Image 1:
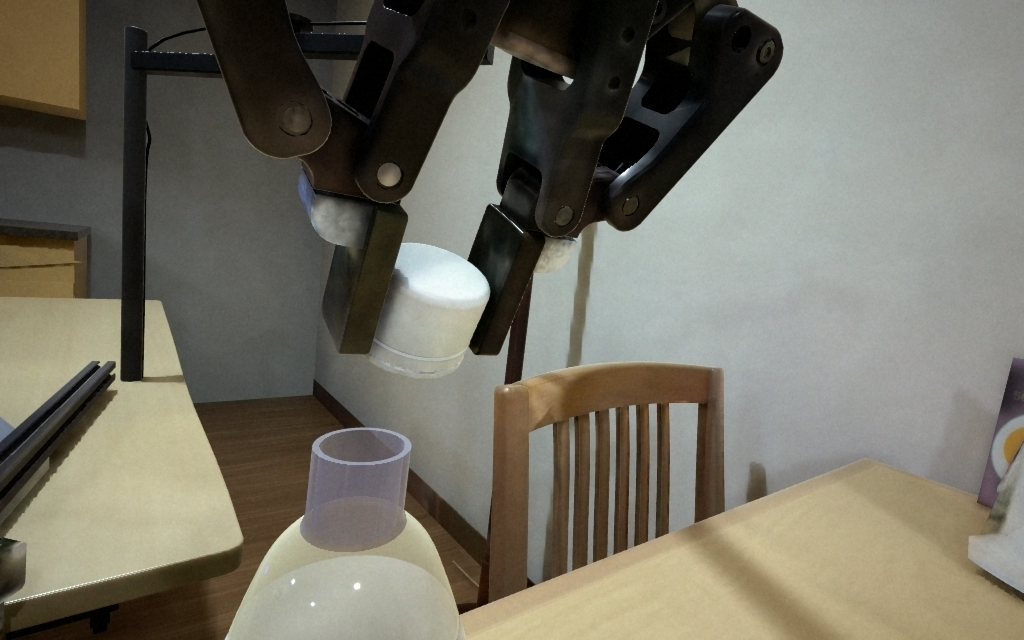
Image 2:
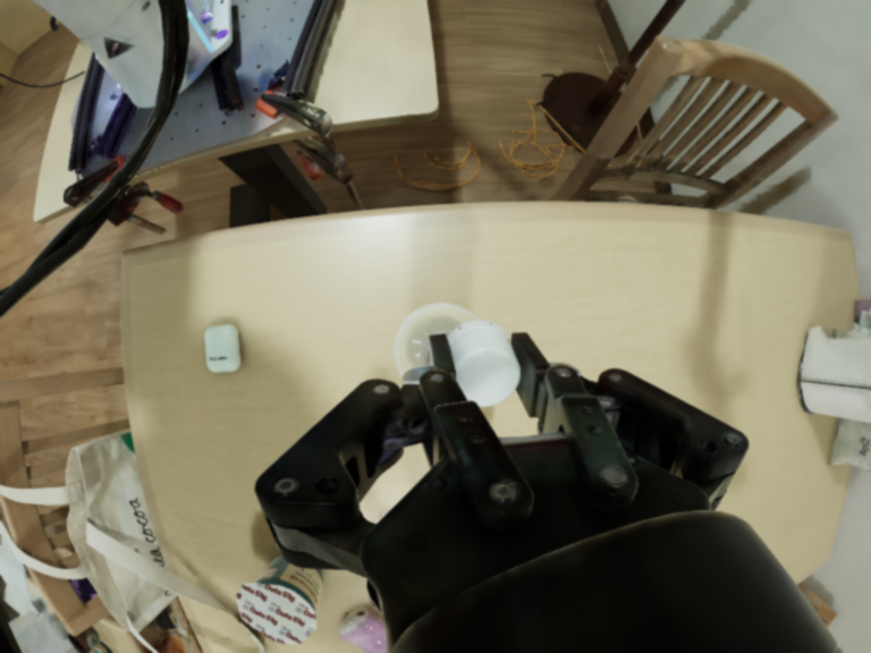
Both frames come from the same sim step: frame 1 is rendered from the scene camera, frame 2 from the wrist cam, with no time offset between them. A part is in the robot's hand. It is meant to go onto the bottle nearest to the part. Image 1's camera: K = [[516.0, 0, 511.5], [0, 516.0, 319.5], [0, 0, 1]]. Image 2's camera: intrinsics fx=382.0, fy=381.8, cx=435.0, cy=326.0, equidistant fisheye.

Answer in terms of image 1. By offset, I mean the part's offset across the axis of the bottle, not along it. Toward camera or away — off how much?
7.7 mm away from the camera.
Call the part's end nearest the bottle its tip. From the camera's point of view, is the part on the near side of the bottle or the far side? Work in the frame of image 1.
The far side.
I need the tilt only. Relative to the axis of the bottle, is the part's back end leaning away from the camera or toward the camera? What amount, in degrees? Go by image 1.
Toward, 24 degrees
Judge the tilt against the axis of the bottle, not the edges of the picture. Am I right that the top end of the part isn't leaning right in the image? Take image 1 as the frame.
No
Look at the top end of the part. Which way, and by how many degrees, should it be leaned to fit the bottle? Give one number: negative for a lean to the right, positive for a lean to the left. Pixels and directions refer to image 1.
+11°
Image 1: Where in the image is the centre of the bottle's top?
[363, 444]
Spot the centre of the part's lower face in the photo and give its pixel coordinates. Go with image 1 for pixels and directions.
[408, 341]
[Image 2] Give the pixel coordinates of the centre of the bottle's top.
[447, 356]
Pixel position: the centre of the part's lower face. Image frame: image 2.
[476, 350]
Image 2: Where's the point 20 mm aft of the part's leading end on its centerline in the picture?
[483, 373]
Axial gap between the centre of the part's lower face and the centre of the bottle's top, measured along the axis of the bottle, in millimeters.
26.4 mm
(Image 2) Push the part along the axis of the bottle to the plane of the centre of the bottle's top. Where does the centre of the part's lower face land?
[469, 348]
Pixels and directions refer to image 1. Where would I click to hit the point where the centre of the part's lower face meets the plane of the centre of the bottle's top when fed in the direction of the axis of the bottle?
[400, 434]
